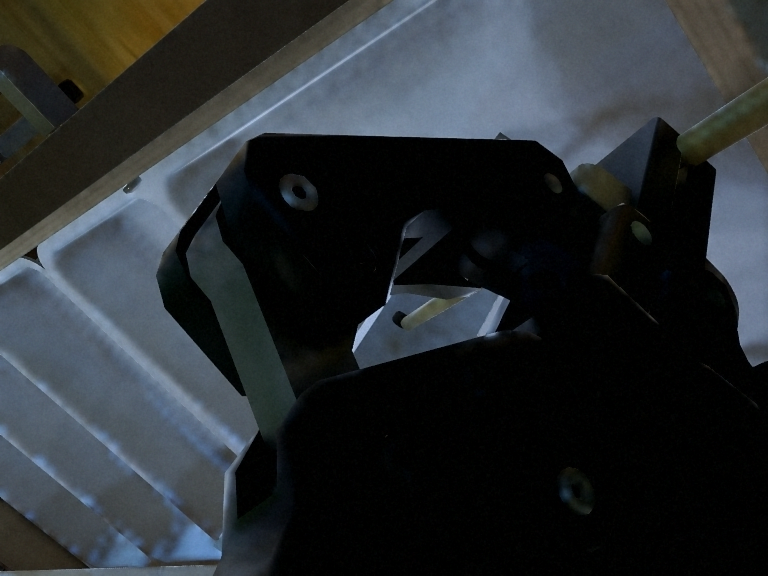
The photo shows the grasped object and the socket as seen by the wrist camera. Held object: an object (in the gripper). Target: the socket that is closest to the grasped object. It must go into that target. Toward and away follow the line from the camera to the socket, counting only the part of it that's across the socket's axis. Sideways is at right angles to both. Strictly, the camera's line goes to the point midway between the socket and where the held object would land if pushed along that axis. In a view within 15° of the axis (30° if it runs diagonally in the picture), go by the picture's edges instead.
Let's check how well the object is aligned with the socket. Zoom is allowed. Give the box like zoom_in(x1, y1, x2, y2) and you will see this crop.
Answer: zoom_in(360, 270, 460, 370)
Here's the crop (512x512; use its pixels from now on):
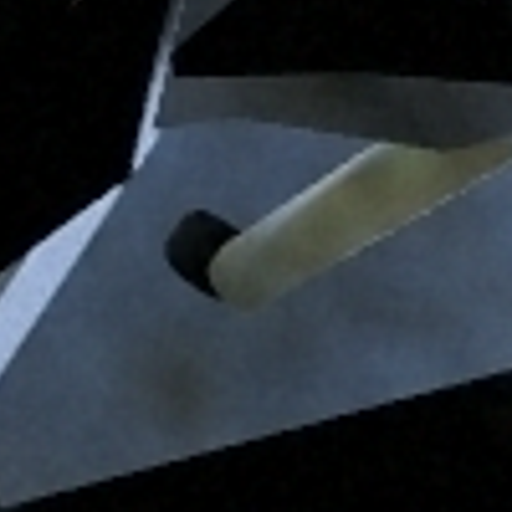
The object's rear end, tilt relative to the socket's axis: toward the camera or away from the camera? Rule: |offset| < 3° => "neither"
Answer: Toward
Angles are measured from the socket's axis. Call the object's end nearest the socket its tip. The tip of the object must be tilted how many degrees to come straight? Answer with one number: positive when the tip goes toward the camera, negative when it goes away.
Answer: +6°
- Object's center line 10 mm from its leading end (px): (323, 225)
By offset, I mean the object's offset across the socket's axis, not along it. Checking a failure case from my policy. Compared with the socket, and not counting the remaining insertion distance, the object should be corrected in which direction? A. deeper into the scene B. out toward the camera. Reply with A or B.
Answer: A
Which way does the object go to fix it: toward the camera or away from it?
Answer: Away from the camera, 3.3 mm.
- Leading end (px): (241, 276)
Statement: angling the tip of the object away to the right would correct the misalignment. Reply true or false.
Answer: true
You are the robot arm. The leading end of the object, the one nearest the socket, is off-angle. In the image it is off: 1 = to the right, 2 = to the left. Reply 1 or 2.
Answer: 2
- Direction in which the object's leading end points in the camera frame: [-0.46, 0.33, 0.83]
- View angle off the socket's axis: 39°
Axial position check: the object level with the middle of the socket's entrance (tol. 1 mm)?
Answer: No
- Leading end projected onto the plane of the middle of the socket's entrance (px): (211, 311)
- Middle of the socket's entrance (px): (211, 255)
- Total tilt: 11°
